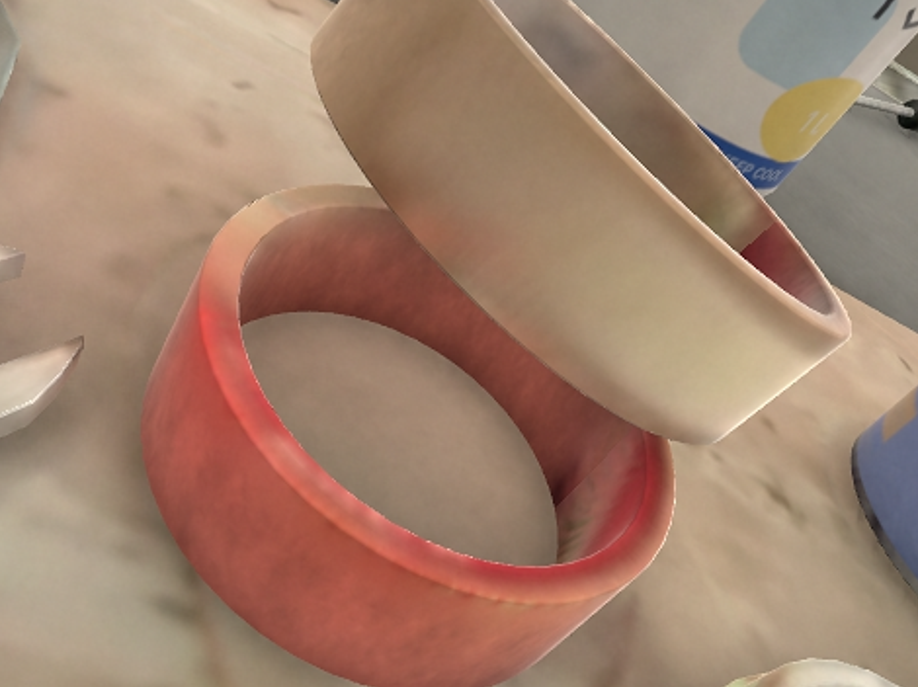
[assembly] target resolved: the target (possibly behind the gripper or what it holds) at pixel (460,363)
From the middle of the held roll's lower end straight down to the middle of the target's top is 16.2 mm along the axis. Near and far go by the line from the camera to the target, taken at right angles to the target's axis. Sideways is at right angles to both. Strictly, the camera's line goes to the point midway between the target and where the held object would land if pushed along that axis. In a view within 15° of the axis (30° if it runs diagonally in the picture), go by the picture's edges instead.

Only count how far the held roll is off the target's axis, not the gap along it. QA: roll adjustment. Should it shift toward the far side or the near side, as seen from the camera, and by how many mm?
Near side, 18 mm
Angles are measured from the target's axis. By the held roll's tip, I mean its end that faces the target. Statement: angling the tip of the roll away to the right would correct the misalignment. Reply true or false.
true
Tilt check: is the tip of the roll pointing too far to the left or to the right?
left
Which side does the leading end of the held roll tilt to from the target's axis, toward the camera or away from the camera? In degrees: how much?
toward, 11.8°
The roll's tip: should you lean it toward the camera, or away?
away
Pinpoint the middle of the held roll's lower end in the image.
[534, 224]
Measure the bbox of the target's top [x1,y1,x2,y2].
[199, 181, 678, 603]
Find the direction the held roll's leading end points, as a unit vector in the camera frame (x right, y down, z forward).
[-0.65, 0.63, 0.41]
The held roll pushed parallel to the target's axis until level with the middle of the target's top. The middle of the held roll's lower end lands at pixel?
[480, 297]
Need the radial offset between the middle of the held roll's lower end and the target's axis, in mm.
18 mm
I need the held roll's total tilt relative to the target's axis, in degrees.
14.4°
